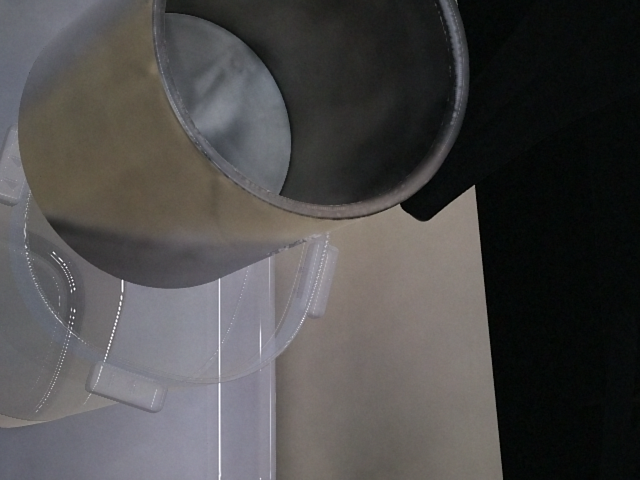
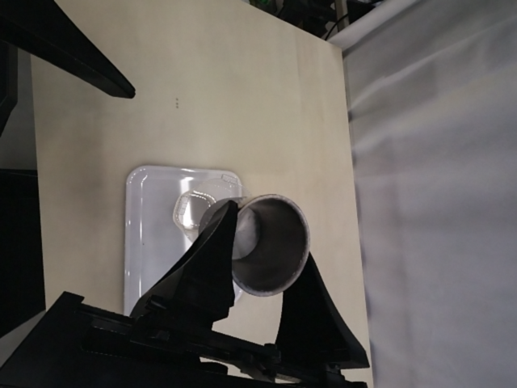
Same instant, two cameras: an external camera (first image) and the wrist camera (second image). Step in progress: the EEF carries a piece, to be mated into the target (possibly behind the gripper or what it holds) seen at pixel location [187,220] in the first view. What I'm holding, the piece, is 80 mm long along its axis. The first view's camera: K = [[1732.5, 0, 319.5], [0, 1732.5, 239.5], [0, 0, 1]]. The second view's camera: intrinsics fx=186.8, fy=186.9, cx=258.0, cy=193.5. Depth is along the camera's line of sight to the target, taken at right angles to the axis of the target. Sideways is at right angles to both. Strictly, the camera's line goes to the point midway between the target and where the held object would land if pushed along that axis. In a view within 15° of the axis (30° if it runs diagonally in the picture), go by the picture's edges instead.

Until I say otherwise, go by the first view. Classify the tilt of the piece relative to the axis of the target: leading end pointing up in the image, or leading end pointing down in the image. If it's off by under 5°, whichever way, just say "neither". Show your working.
Leading end at x=160, y=142
50 mm back along its center line: x=253, y=84
If it were straight, that would be at x=253, y=87
The difference has a component of 2.5 px up in the image
At about 4.8 px/mm, that's 2.5 / 4.8 = 0.5 mm
Its back end leans asin(0.5 / 50) = 1° that way, so its leading end points down in the image
Answer: neither

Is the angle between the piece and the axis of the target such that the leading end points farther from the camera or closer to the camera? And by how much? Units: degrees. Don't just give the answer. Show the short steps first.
If it were straight, the piece would be seen about 27° from end-on
It's seen about 27° from end-on
Its back end leans 27 - 27 = 0°
Answer: 0°
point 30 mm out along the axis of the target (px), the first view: x=241, y=194
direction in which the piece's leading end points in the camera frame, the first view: [-0.47, 0.19, 0.86]
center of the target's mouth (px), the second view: x=222, y=214
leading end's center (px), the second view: x=231, y=230
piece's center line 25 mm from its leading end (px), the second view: x=241, y=233
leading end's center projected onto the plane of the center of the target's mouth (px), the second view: x=230, y=229
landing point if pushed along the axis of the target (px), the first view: x=154, y=146

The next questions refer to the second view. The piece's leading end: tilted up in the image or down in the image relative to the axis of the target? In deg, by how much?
1° up

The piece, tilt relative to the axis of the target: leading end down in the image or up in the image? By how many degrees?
1° up
